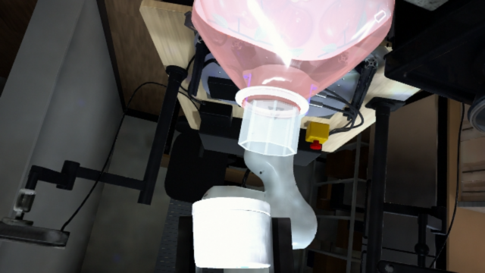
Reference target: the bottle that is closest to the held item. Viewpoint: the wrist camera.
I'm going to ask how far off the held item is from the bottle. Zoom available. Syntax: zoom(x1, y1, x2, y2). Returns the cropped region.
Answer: zoom(170, 33, 410, 273)
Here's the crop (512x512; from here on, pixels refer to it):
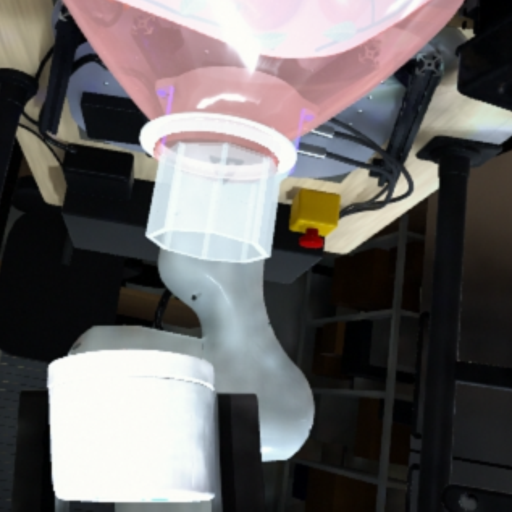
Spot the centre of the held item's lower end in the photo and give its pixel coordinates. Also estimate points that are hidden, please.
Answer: (131, 368)
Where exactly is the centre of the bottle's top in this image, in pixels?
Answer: (208, 246)
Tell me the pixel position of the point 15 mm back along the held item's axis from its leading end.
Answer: (130, 451)
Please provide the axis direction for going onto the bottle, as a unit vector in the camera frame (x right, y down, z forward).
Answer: [0.17, -0.95, 0.26]
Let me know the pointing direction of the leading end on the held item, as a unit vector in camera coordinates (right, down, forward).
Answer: [0.00, -0.91, 0.41]
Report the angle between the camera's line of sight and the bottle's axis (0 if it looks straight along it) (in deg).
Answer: 76
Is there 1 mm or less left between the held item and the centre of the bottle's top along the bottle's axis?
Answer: No
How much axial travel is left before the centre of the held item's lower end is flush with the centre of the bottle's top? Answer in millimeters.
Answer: 26.1 mm
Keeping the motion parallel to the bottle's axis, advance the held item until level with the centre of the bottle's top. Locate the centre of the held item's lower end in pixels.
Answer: (154, 235)
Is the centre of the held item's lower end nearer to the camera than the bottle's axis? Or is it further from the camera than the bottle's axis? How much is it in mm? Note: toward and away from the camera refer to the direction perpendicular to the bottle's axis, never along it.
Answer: 1.8 mm nearer
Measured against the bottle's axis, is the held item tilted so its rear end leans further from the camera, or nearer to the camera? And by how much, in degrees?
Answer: 9° nearer
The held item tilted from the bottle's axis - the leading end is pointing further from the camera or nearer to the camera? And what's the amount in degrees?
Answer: 9° further
